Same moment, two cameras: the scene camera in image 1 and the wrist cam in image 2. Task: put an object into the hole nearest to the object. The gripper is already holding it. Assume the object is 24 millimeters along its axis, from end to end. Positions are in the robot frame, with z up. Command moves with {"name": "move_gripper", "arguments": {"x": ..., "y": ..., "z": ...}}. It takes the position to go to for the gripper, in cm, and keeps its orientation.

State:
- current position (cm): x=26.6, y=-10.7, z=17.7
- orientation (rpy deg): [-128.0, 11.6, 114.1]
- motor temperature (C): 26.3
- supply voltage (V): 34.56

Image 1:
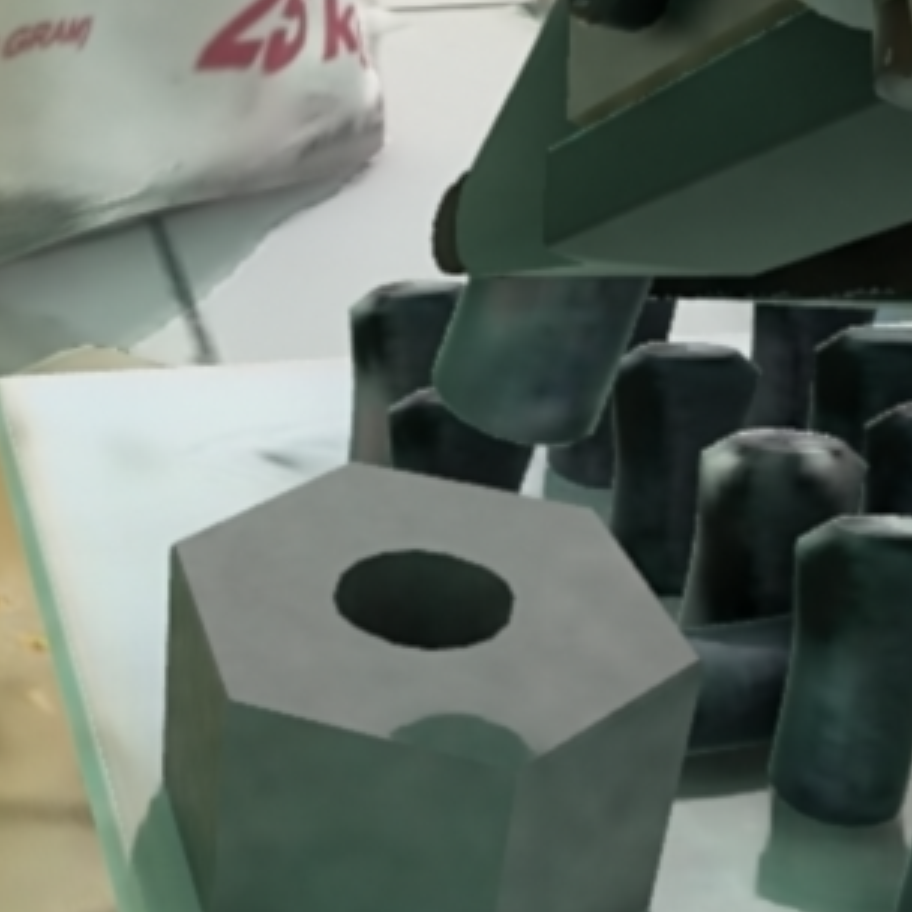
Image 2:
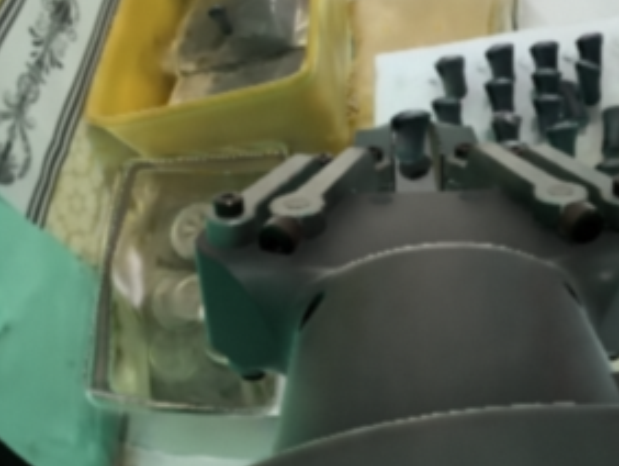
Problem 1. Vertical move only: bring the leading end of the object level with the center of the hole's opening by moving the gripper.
{"name": "move_gripper", "arguments": {"x": 26.6, "y": -10.7, "z": 15.6}}
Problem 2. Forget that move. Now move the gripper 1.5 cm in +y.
{"name": "move_gripper", "arguments": {"x": 26.6, "y": -9.2, "z": 17.7}}
